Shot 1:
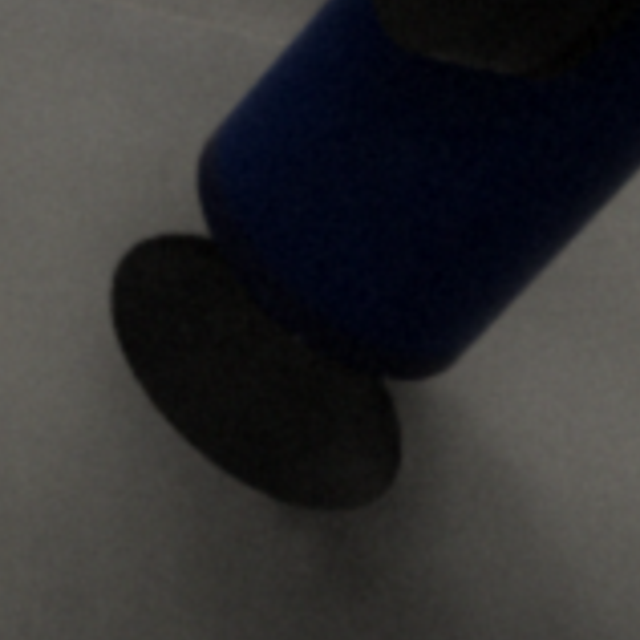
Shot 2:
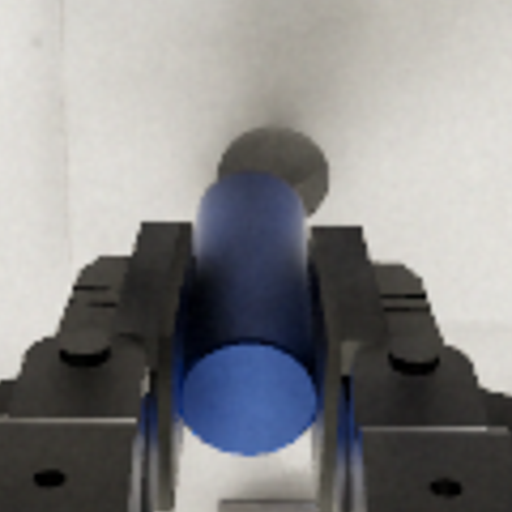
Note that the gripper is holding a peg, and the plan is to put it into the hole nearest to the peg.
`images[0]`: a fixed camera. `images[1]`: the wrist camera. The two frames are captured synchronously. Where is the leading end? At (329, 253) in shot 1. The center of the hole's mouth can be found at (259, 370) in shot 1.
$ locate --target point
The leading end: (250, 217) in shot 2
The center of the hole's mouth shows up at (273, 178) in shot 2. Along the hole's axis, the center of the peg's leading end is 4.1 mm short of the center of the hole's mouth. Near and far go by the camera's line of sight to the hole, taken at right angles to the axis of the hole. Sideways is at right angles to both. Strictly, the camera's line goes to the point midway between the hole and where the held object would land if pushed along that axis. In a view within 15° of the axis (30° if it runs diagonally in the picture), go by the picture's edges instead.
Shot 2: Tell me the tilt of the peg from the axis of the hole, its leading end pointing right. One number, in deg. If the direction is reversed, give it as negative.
0
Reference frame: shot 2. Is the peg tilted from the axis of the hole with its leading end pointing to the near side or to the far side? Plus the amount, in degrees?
1° to the far side
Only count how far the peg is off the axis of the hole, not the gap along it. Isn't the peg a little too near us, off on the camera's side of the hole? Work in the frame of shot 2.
No
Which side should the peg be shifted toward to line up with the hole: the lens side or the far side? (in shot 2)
the lens side
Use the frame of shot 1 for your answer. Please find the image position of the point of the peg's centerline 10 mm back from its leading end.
(450, 120)
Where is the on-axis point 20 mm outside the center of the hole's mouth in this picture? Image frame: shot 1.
(504, 96)
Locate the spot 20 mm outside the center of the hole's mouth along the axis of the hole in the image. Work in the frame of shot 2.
(273, 239)
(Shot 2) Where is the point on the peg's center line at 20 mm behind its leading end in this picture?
(250, 281)
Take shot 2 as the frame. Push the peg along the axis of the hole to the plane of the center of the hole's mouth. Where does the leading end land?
(251, 205)
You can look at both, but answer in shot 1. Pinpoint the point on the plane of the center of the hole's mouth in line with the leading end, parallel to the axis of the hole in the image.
(281, 307)
